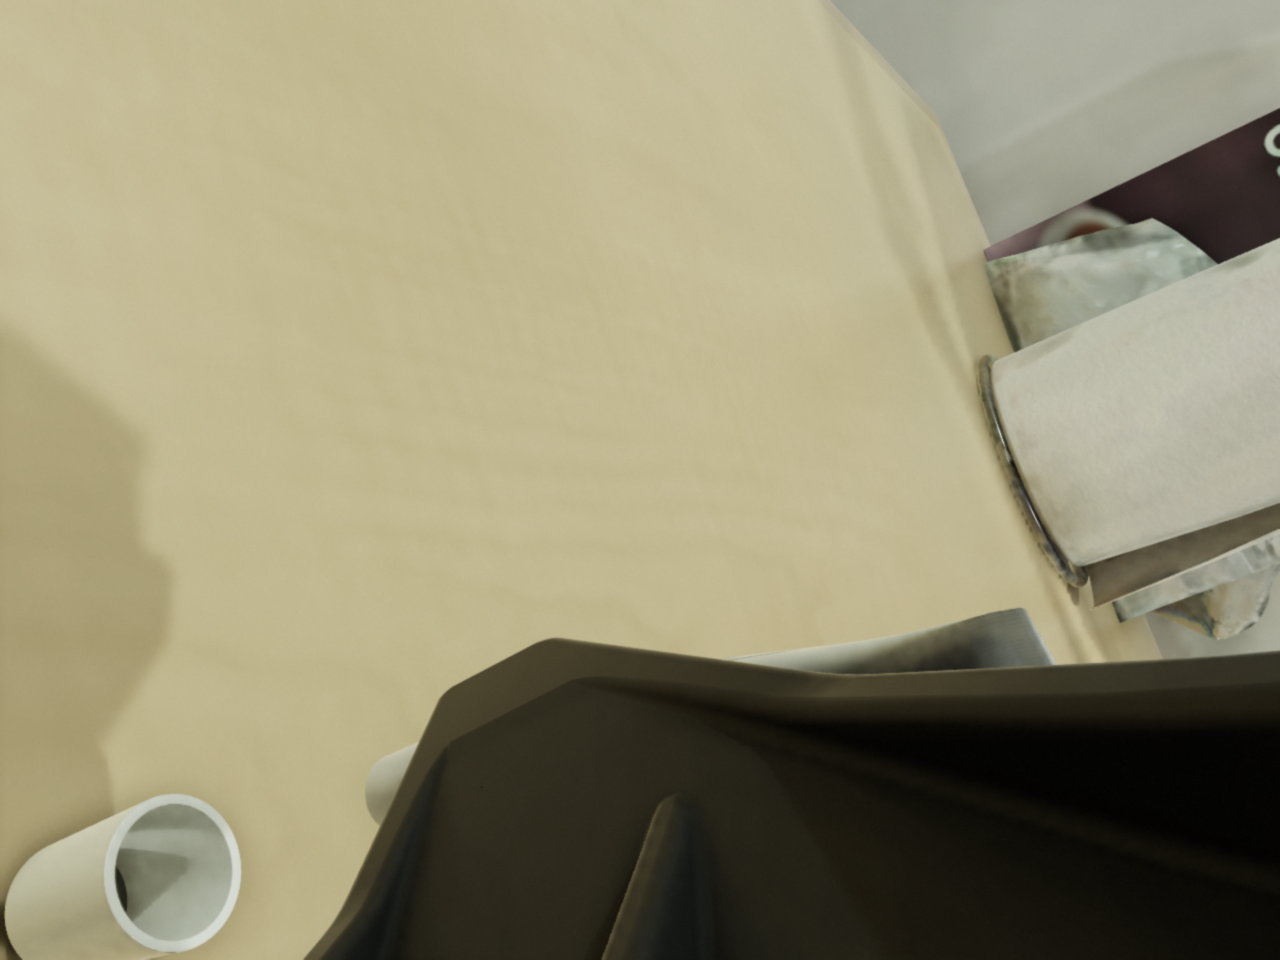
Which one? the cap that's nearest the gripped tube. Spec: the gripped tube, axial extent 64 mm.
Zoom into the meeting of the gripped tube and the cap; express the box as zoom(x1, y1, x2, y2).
zoom(0, 420, 540, 960)
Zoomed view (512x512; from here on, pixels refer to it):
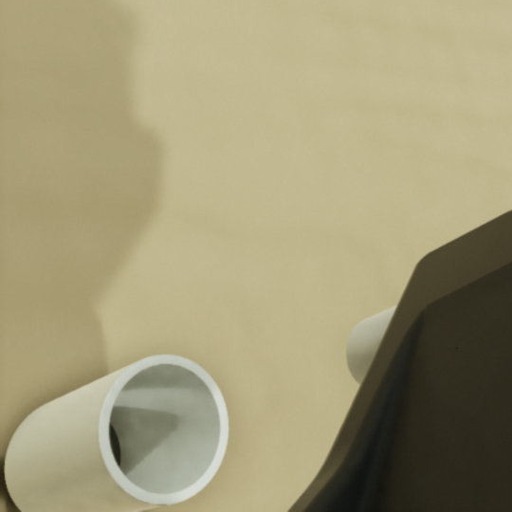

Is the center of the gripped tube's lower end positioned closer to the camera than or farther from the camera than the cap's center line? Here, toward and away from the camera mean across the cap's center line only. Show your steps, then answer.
Leading end at (367, 353), cap at (167, 427)
Gap along the axis ≈ 22.2 mm
Pushed straight in, it lands at (225, 400)
Its miss has a component of 62.8 px farther from the camera
Scale that way ≈ 8.23 px/mm
Offset = 62.8 / 8.23 = 7.6 mm
Answer: farther

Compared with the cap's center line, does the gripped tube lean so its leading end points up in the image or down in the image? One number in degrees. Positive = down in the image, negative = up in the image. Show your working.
Leading end at (367, 353)
10 mm back along its center line: (442, 344)
If it were straight, that would be at (441, 329)
The difference has a component of 14.8 px down in the image
At about 10.64 px/mm, that's 14.8 / 10.64 = 1.4 mm
Its tail end leans asin(1.4 / 10) = 8° that way, so its leading end points up in the image
Answer: -8

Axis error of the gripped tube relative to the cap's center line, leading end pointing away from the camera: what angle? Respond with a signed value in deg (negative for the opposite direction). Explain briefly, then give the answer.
Leading end at (367, 353)
10 mm back along its center line: (442, 344)
If it were straight, that would be at (441, 329)
The difference has a component of 1.5 px closer to the camera
At about 6.97 px/mm, that's 1.5 / 6.97 = 0.2 mm
Its tail end leans asin(0.2 / 10) = 1° that way, so its leading end points farther from the camera
Answer: 1

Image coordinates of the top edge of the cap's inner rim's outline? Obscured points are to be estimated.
(153, 365)

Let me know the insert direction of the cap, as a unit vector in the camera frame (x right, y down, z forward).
[-0.81, 0.36, 0.46]

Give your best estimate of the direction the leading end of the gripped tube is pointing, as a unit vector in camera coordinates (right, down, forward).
[-0.83, 0.23, 0.50]

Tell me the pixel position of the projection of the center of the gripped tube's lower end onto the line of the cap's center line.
(313, 380)
